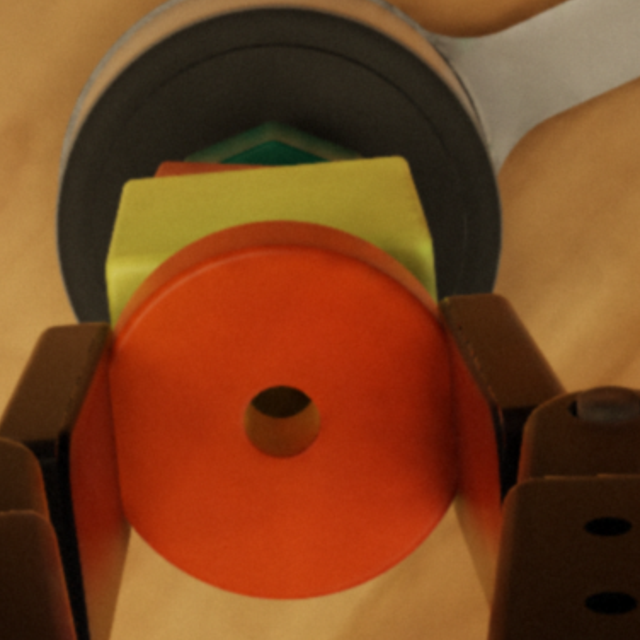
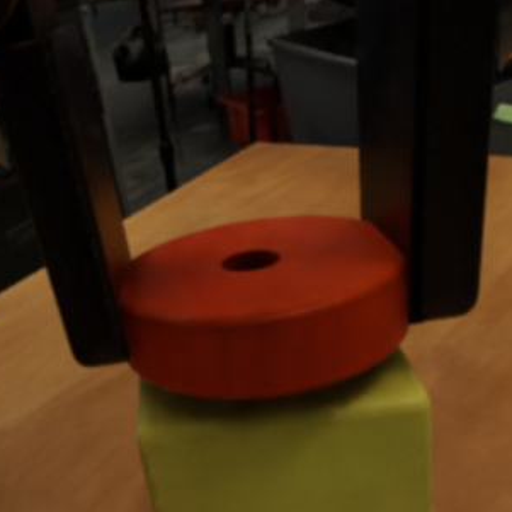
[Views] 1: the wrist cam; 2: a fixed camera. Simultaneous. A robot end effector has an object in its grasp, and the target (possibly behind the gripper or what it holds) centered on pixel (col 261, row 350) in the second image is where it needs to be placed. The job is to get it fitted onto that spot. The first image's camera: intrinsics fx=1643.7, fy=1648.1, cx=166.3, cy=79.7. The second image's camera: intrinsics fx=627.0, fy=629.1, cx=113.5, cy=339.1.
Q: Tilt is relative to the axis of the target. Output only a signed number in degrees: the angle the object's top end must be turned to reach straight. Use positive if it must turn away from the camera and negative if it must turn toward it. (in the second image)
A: -8.1
